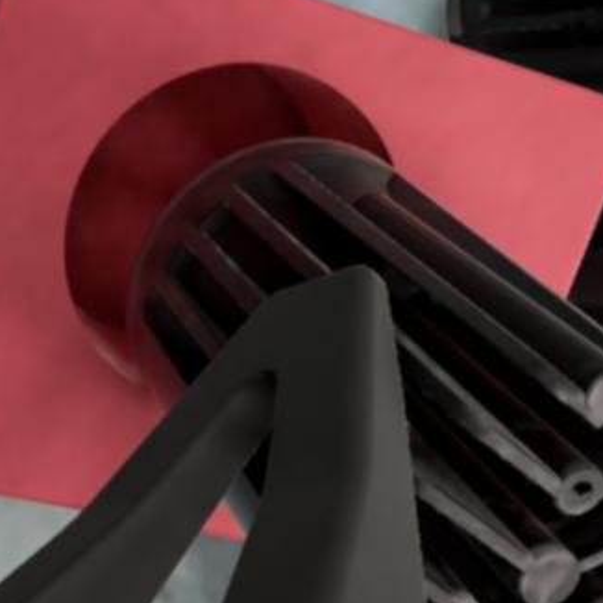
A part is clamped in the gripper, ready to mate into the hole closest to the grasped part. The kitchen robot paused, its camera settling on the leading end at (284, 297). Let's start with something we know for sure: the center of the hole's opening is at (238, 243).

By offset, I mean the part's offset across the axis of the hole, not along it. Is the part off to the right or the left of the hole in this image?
The right

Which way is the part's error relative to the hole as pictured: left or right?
Right

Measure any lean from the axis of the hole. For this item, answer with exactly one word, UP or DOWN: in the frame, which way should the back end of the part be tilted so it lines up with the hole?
UP

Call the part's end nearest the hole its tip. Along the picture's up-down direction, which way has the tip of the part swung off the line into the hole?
Upward

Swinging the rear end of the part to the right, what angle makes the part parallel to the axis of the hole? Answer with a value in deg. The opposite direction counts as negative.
0

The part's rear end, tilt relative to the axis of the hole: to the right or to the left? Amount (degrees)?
0°

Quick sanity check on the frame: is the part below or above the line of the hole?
Below
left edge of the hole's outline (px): (63, 253)
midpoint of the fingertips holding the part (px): (463, 409)
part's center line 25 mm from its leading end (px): (348, 365)
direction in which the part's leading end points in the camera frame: [-0.23, -0.39, 0.89]
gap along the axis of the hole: 4 mm
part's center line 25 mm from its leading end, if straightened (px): (348, 349)
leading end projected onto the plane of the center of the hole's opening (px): (276, 291)
